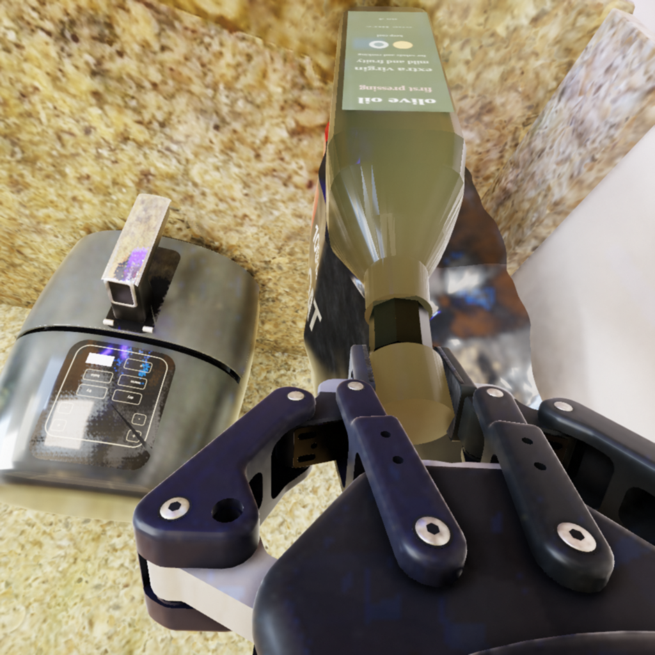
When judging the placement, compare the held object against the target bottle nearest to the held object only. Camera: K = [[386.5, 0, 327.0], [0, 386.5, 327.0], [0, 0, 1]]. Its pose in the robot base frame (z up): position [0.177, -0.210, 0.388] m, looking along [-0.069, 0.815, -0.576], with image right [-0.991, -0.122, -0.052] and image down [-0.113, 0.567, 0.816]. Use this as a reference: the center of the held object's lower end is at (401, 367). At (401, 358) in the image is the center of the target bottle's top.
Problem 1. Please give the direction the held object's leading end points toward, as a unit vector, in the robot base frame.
[0.01, 0.16, -0.99]
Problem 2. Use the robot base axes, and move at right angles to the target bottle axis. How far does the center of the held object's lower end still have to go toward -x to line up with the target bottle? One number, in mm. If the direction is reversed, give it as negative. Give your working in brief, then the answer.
Move to the right ≈ -0.1 mm, along [-0.95, -0.30, 0.00]
Move away from the viewer ≈ 3.4 mm, along [-0.30, 0.95, 0.00]
x: -0.1 × -0.95 + 3.4 × -0.3 = -0.9 mm
Answer: +0.9
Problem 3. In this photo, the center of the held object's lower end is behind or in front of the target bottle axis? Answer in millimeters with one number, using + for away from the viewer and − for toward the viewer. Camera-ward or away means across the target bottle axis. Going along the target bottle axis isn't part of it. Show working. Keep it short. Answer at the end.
Leading end at (401, 367), target bottle at (401, 358)
Gap along the axis ≈ 6.6 mm
Pushed straight on, it lands at (400, 354)
Its miss has a component of 4.2 px toward the viewer
Scale that way ≈ 1.23 px/mm
Offset = 4.2 / 1.23 = 3.4 mm
Answer: -3.4
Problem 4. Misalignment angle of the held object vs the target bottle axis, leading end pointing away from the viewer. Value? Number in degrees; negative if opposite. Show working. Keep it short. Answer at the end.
If it were straight, the held object would be seen about 61° from end-on
It's seen about 52° from end-on
Its tail end leans 61 - 52 = 9° toward the viewer, so its leading end points away from the viewer
Answer: +9
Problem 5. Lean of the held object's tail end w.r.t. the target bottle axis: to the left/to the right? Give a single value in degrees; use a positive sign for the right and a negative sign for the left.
+3
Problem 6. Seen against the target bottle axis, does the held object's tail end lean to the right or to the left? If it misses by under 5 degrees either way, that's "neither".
neither
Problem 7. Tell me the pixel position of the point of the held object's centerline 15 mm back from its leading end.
(406, 399)
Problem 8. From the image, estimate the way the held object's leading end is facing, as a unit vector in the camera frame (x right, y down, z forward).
[0.03, -0.72, 0.70]
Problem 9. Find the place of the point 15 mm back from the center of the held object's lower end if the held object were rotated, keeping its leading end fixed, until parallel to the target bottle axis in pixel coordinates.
(404, 402)
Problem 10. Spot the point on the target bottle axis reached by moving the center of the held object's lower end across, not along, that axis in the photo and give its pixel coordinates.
(402, 372)
